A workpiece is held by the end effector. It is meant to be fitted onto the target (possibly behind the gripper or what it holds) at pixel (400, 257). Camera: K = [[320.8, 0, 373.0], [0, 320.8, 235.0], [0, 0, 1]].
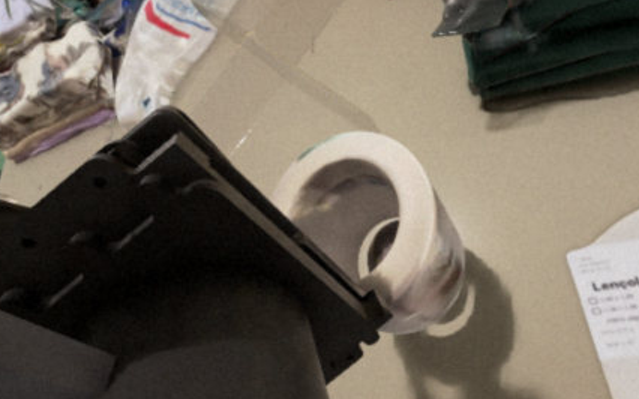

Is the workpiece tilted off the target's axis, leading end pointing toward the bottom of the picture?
yes

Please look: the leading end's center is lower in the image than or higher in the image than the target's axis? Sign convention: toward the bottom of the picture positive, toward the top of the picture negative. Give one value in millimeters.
3.9

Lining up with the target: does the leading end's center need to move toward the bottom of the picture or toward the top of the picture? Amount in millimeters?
up, 3.9 mm

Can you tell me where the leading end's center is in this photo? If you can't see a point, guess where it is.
(397,260)

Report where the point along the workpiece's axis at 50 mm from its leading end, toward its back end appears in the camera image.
(375,242)

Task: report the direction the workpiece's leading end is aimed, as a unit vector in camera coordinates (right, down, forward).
[0.38, 0.32, 0.87]

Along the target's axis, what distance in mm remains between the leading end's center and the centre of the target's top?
Hard to tell from this far: probably 0 to 18 mm. A closer look would settle it.

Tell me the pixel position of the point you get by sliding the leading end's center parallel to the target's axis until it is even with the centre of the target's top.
(398,261)

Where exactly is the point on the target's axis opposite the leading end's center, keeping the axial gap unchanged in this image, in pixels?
(398,255)

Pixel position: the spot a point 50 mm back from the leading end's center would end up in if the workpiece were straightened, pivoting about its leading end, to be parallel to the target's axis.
(379,247)
